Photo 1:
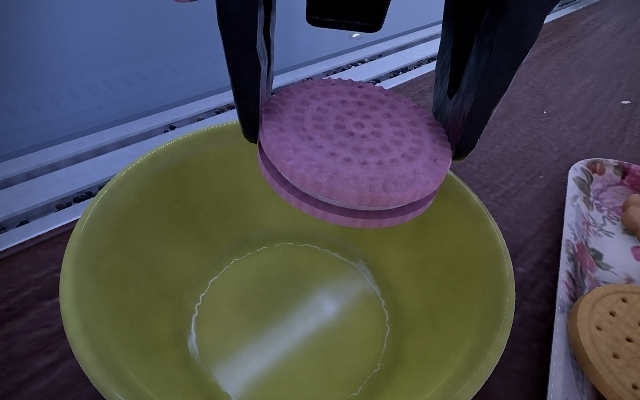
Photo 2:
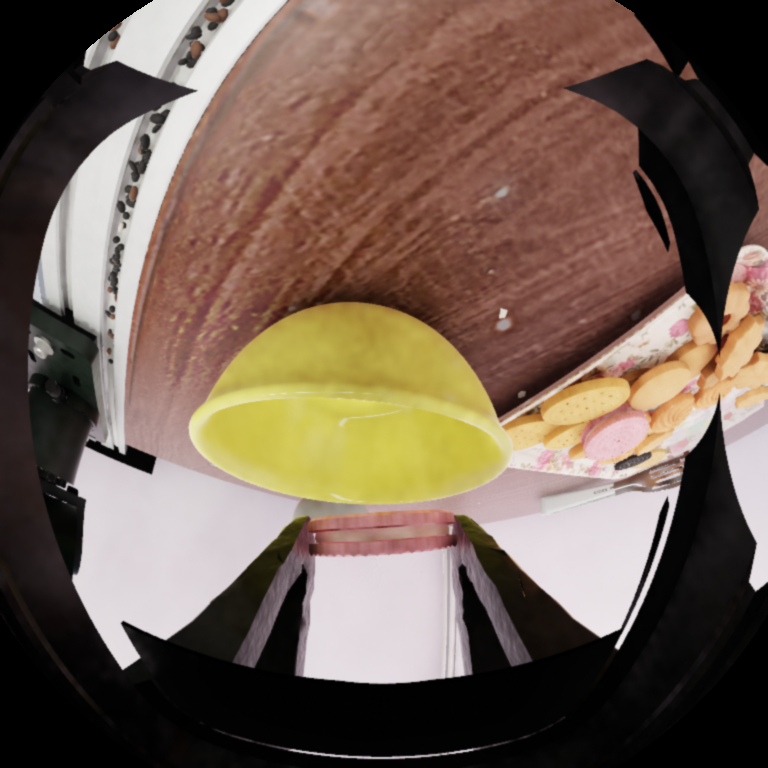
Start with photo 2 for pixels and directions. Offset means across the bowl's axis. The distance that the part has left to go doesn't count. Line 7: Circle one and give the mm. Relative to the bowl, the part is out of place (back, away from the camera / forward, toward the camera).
Forward, toward the camera, 8 mm
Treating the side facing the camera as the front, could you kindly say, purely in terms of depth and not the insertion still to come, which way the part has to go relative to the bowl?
Toward the back
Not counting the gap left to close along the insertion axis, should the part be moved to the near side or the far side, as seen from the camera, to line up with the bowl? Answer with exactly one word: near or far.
far
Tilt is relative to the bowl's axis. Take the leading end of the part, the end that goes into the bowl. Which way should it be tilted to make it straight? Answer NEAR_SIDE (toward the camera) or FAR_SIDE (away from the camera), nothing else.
FAR_SIDE
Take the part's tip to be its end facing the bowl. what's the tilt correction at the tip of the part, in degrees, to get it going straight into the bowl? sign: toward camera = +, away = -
-3°
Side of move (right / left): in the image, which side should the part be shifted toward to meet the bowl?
Left
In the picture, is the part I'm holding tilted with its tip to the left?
Yes
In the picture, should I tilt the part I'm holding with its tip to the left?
No
